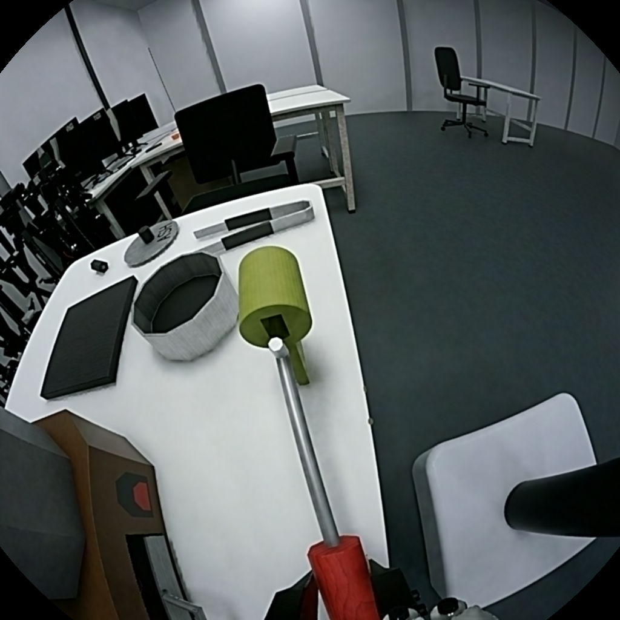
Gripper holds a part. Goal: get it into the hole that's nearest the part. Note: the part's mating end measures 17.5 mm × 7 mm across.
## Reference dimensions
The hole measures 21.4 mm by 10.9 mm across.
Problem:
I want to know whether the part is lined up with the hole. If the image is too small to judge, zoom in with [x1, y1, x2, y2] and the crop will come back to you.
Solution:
[140, 290, 330, 480]
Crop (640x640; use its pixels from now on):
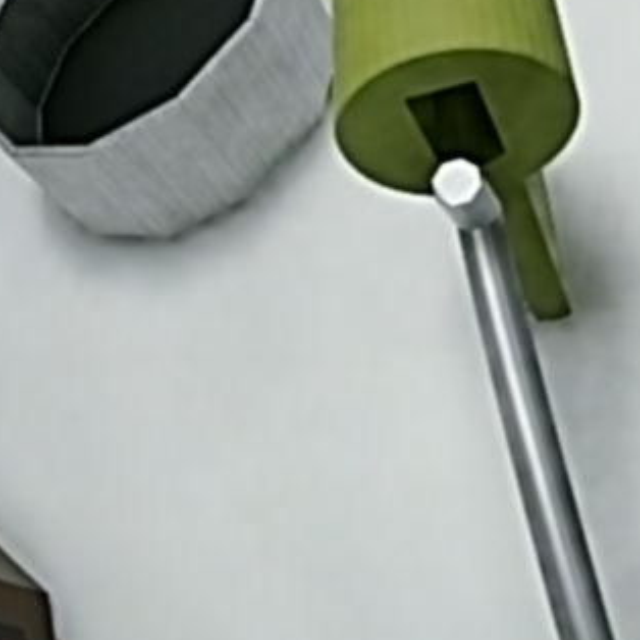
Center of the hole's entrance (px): [459, 130]
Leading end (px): [465, 182]
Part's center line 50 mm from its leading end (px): [545, 510]
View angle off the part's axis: 66°
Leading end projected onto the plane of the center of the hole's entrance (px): [459, 141]
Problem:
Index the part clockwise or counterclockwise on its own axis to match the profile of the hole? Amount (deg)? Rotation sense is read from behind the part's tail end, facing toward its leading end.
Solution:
Counterclockwise, 1°
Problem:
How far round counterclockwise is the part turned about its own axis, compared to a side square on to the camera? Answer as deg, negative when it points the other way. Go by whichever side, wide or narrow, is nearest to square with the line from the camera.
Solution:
+8
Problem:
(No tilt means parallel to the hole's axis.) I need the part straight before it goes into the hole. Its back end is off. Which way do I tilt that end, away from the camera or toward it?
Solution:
Toward the camera.
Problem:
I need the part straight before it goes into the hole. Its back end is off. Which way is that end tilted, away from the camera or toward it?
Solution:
Away from the camera.
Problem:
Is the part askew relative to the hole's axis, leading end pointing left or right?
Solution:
Left
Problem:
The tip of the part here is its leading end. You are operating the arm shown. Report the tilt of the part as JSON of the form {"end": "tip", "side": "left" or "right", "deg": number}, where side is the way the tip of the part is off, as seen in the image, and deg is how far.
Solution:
{"end": "tip", "side": "left", "deg": 4}
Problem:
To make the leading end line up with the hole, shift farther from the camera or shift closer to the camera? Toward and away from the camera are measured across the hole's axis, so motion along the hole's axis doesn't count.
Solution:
Closer
